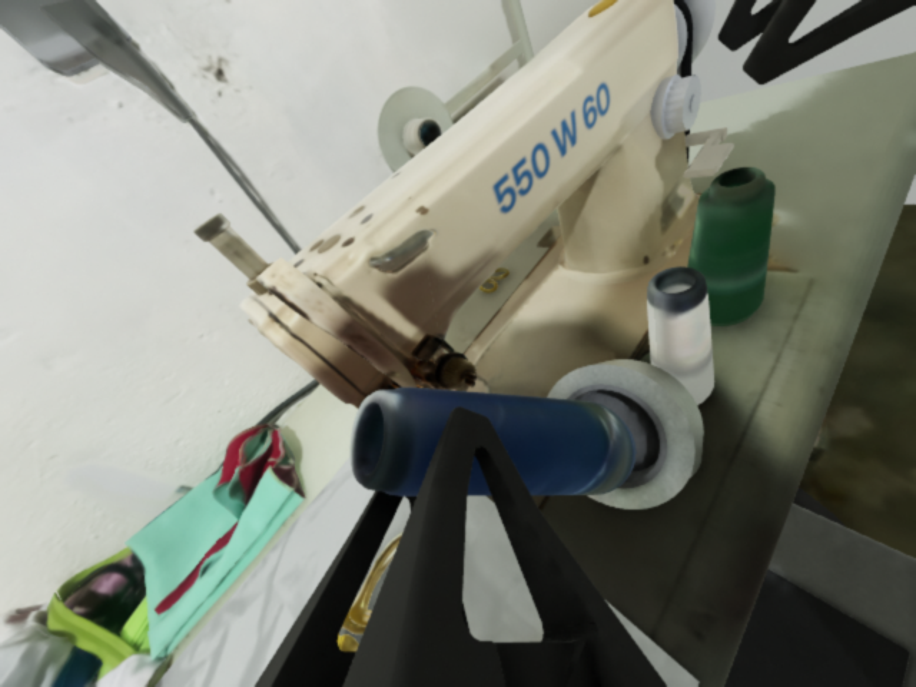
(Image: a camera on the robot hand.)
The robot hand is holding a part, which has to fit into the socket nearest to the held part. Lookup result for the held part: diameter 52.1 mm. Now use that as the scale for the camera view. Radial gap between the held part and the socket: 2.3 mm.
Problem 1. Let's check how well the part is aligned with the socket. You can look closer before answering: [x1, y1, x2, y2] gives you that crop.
[250, 267, 670, 687]
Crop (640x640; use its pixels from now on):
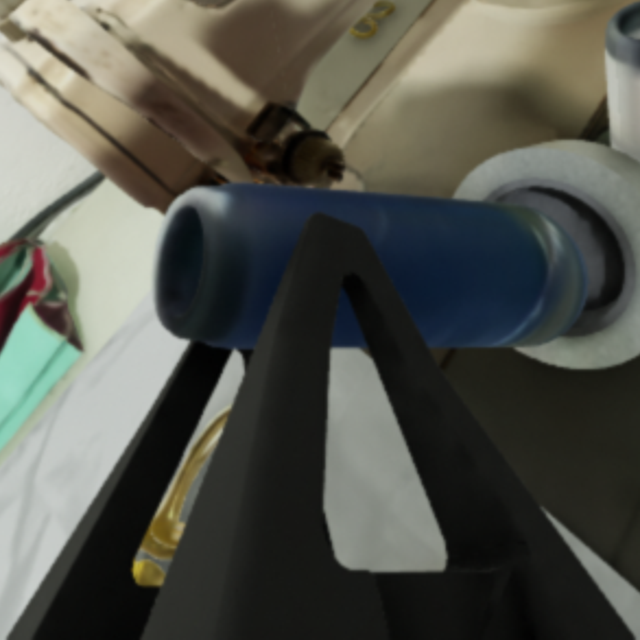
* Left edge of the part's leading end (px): [476, 259]
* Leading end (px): [527, 272]
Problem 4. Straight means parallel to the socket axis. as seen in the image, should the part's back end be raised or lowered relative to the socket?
it should be lowered.
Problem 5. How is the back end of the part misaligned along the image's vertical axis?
Tilted up
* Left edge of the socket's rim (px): [476, 241]
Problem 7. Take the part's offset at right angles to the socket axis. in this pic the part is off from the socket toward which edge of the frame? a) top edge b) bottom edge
b
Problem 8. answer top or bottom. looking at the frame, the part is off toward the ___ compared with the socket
bottom
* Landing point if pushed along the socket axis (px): [533, 267]
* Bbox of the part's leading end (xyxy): [476, 214, 588, 336]
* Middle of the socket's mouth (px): [543, 256]
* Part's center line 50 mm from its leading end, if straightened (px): [472, 315]
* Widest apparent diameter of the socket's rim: 160 px
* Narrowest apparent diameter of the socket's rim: 128 px
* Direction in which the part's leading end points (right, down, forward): [0.77, 0.21, 0.60]
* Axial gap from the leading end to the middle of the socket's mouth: 7.3 mm
